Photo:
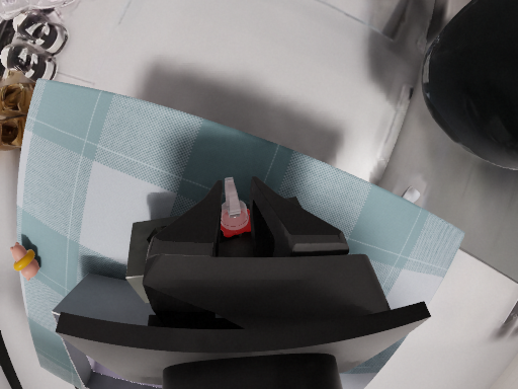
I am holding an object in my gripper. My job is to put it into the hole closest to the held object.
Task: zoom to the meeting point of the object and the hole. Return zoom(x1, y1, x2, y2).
zoom(180, 160, 300, 280)
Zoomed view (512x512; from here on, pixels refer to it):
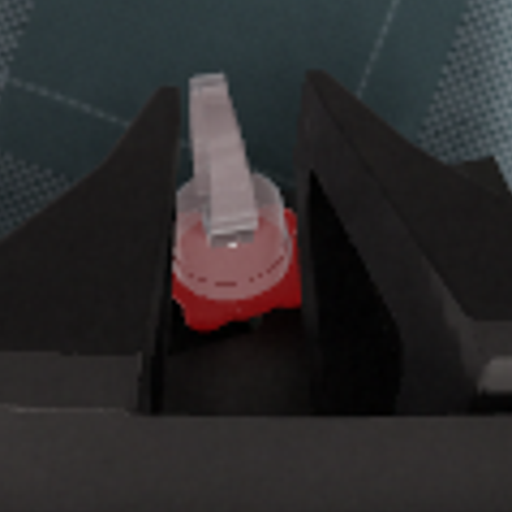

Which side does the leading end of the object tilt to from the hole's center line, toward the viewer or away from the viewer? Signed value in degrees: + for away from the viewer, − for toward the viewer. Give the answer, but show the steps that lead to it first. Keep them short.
Leading end at [234, 271]
30 mm back along its center line: [217, 104]
If it were straight, that would be at [219, 104]
The difference has a component of 0.9 px away from the viewer
At about 5.13 px/mm, that's 0.9 / 5.13 = 0.2 mm
Its back end leans asin(0.2 / 30) = 0° that way
So: 0

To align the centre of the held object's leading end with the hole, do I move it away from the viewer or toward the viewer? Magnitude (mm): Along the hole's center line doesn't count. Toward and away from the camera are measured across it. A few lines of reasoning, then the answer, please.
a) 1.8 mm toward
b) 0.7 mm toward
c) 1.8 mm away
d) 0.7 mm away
Leading end at [234, 271], hole at [181, 290]
Gap along the axis ≈ 0.7 mm
Pushed straight in, it lands at [235, 274]
Its miss has a component of 9.7 px away from the viewer
Scale that way ≈ 5.29 px/mm
Offset = 9.7 / 5.29 = 1.8 mm
So: a
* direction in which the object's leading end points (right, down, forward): [0.01, 0.75, 0.66]
